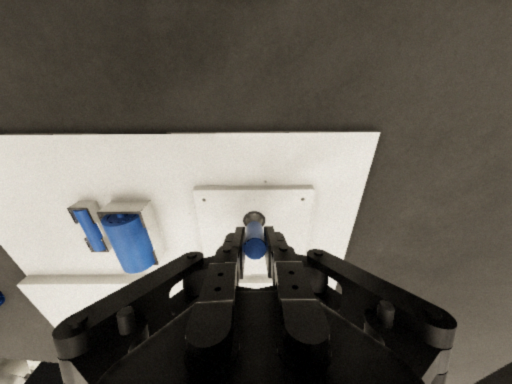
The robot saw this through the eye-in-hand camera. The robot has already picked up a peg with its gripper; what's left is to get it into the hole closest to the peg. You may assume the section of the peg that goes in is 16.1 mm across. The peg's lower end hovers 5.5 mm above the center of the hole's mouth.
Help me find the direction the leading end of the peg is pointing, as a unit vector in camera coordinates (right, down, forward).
[-0.01, -0.09, 1.00]

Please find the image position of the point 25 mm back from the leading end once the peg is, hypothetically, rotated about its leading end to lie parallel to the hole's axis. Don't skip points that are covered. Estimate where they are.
(254, 247)

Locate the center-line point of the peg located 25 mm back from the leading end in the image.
(254, 237)

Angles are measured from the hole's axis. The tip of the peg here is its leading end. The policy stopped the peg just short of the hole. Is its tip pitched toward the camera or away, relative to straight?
Its tip is pitched away from the camera.

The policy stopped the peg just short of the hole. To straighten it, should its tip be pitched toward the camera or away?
Its tip should be pitched toward the camera.

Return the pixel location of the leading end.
(254, 228)

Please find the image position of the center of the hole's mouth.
(254, 220)

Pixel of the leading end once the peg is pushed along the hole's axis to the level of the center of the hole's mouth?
(254, 225)

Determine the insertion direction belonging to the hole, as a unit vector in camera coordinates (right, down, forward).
[0.00, -0.47, 0.88]

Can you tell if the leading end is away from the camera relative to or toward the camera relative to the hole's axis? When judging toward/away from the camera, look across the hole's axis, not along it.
away

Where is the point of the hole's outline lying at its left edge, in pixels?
(245, 220)

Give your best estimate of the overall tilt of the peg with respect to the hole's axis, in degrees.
23

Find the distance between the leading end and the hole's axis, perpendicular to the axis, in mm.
5.7
